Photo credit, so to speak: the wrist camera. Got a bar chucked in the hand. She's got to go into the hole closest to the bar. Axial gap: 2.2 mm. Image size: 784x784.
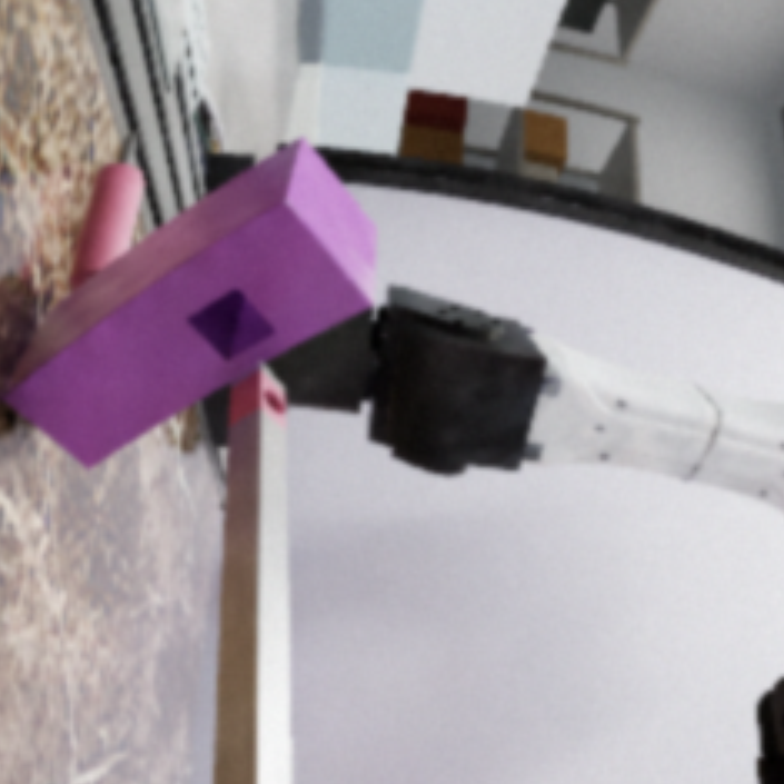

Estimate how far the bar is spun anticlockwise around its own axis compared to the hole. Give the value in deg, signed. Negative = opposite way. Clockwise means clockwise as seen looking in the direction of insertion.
2.2
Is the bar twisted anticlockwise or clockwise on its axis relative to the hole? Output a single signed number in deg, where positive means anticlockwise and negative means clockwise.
2.2
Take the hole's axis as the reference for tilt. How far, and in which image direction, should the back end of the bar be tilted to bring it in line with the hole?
5.4° to the left
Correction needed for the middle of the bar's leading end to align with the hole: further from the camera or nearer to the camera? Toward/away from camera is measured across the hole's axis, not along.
nearer
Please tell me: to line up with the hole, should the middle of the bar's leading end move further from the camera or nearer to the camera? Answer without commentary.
nearer
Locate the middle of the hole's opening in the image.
(231, 325)
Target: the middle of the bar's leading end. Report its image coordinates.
(258, 368)
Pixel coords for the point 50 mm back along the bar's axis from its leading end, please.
(255, 548)
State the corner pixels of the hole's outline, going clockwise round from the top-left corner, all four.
(185, 319), (236, 287), (277, 332), (226, 361)
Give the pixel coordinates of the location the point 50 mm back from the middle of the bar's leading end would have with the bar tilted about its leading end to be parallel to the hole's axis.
(222, 548)
